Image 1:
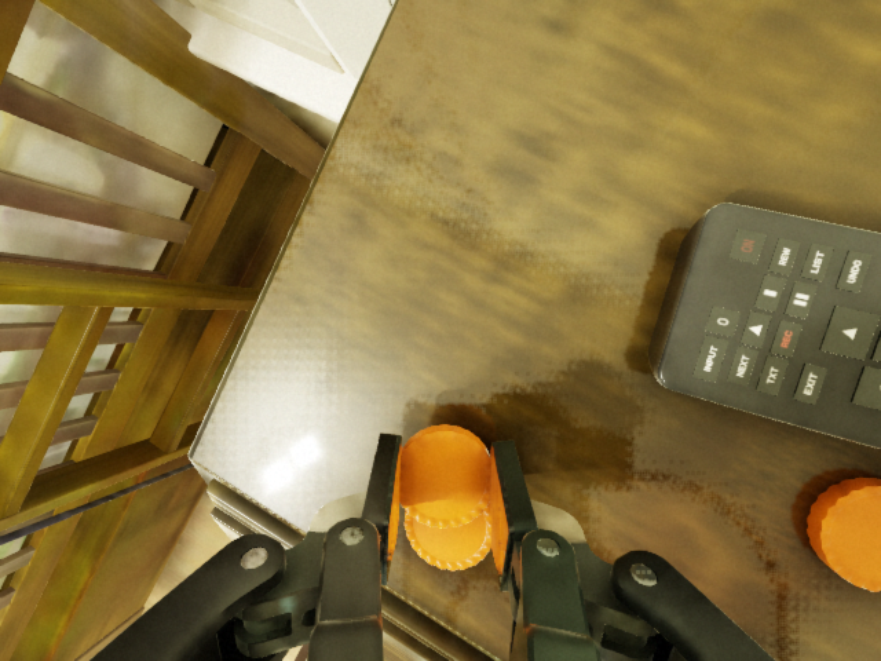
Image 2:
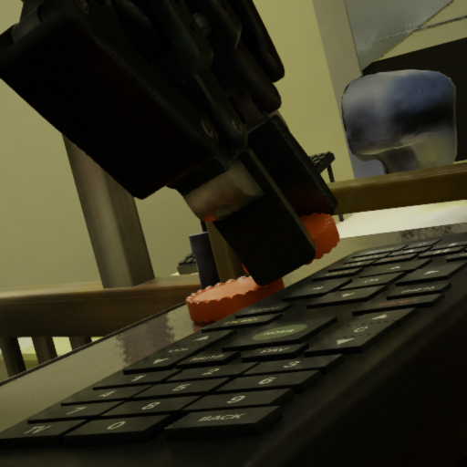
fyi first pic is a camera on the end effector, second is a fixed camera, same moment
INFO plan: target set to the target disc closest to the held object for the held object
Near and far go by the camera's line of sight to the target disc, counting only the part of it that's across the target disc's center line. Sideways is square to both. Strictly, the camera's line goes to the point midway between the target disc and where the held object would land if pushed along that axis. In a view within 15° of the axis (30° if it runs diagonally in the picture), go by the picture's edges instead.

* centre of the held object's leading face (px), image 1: (444, 471)
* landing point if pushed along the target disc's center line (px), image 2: (297, 273)
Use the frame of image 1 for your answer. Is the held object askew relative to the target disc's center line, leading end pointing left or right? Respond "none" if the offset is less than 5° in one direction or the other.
left
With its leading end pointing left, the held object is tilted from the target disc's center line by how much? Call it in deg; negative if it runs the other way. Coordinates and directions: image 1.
11
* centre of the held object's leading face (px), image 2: (292, 253)
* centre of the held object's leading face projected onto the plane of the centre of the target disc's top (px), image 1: (447, 464)
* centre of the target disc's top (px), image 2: (233, 286)
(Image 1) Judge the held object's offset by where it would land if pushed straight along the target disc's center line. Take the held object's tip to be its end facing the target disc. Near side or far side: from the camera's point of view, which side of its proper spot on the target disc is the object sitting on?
Near side
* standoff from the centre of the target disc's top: 6.3 mm
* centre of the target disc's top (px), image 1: (448, 526)
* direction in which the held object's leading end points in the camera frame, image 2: [0.34, 0.90, 0.28]
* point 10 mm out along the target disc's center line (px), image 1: (443, 541)
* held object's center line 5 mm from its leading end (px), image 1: (444, 477)
